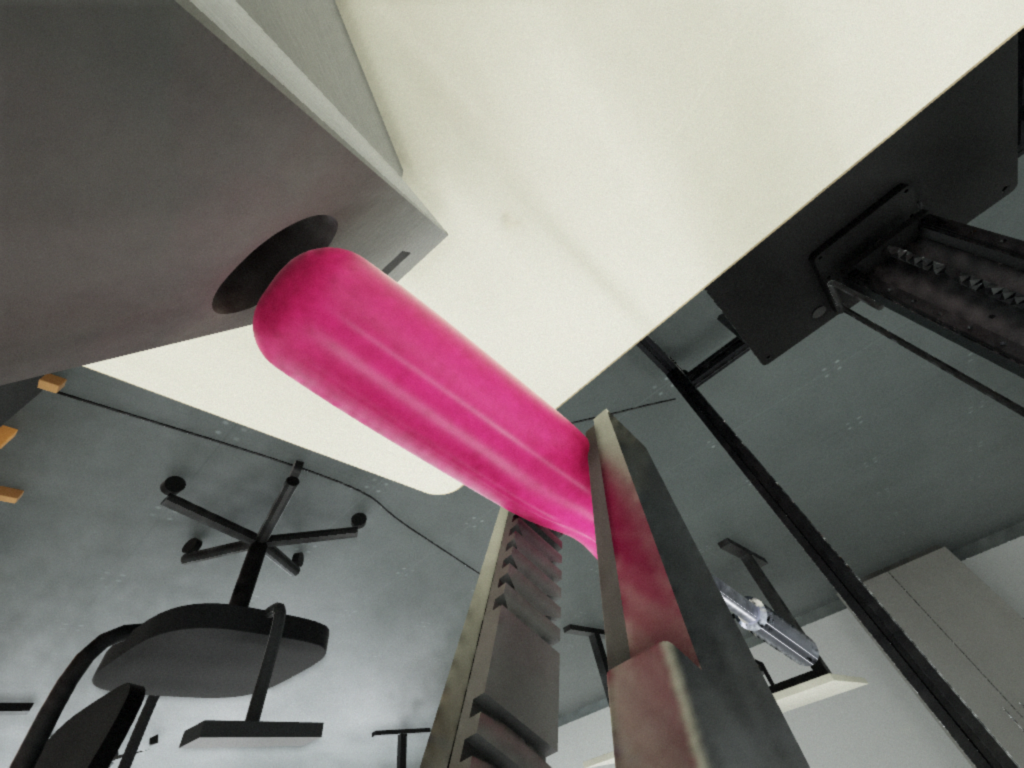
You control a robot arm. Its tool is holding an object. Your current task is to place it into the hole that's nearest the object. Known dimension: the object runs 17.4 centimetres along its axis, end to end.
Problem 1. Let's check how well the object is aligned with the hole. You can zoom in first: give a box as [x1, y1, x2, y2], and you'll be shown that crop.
[80, 100, 670, 690]
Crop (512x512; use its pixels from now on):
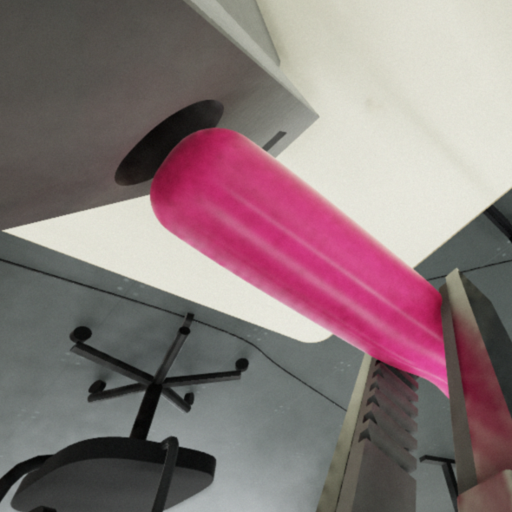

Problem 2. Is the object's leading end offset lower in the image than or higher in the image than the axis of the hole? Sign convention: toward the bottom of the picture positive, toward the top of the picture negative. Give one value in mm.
1.9

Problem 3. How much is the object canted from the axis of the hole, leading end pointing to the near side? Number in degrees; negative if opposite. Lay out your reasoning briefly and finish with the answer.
If it were straight, the object would be seen about 74° from end-on
It's seen about 78° from end-on
Its tail end leans 78 - 74 = 4° to the far side, so its leading end points to the near side
Answer: 4

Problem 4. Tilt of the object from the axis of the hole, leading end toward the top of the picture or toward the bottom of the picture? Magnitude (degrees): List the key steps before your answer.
Leading end at (169, 155)
50 mm back along its center line: (381, 304)
If it were straight, that would be at (360, 343)
The difference has a component of 43.3 px toward the top of the picture
At about 4.65 px/mm, that's 43.3 / 4.65 = 9.3 mm
Its tail end leans asin(9.3 / 50) = 11° that way, so its leading end points toward the bottom of the picture
Answer: 11 deg down

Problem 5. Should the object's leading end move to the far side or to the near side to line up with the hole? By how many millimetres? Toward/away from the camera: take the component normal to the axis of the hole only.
3.1 mm to the far side

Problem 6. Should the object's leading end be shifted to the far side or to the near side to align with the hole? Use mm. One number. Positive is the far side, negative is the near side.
3.1
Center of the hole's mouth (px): (173, 143)
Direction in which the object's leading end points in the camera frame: [-0.73, -0.57, -0.37]
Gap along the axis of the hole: 1.9 mm
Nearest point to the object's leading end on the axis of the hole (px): (182, 152)
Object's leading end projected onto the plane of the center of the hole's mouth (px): (160, 146)
